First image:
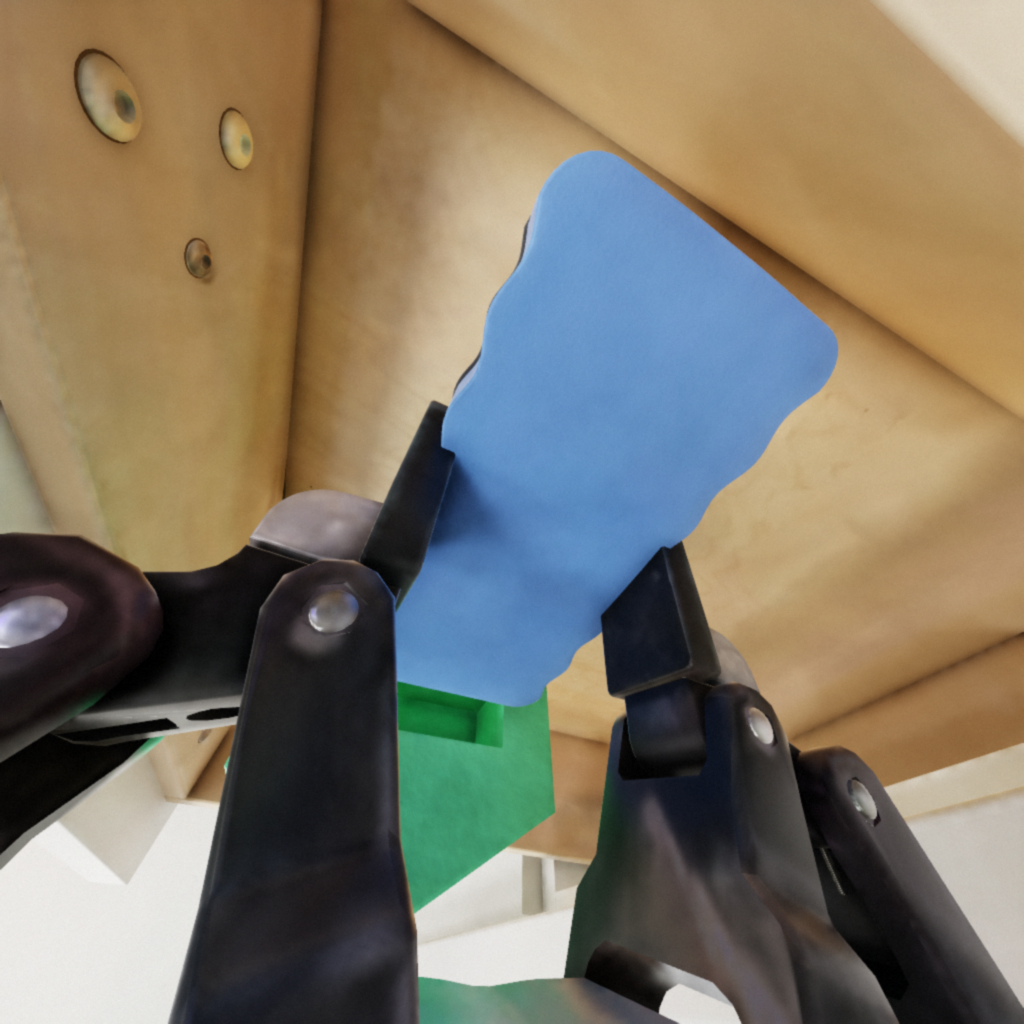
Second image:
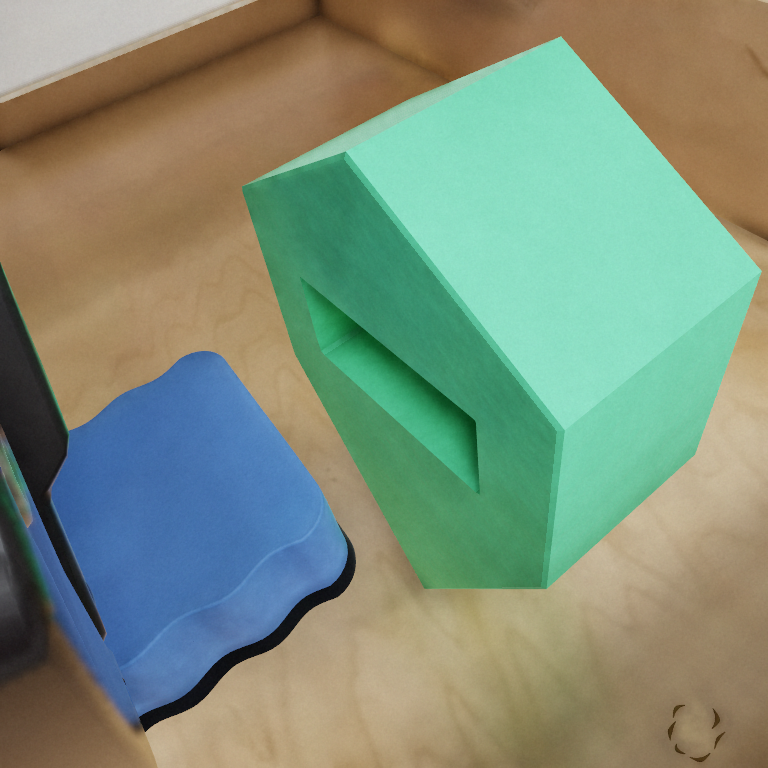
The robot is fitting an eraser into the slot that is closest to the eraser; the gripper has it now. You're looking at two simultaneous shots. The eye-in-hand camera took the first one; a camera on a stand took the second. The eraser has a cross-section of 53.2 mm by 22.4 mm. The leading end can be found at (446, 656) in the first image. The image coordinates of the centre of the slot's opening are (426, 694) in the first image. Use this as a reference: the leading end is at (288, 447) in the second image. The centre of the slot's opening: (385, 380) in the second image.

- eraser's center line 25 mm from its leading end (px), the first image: (481, 599)
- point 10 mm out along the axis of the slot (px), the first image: (434, 679)
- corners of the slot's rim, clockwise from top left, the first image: (355, 642), (504, 676), (502, 748), (324, 716)
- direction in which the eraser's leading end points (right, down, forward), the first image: [-0.45, 0.77, 0.44]
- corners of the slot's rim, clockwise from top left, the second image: (299, 275), (476, 421), (479, 496), (320, 351)
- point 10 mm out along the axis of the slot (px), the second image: (346, 407)
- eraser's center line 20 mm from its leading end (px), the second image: (199, 508)
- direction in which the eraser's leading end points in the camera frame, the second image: [0.81, -0.55, 0.21]
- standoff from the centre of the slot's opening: 24.0 mm
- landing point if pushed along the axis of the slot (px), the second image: (385, 380)
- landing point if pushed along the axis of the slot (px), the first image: (426, 694)
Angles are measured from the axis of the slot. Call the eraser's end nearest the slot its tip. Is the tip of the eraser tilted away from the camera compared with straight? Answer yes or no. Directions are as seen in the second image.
no
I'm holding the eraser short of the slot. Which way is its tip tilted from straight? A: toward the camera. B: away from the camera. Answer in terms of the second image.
A
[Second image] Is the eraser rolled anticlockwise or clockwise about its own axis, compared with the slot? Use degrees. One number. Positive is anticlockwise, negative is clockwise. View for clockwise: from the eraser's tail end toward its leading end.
2
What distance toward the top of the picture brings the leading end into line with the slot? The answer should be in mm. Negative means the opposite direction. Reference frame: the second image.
0.0
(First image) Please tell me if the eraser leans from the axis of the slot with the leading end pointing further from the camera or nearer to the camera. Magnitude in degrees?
nearer, 7°
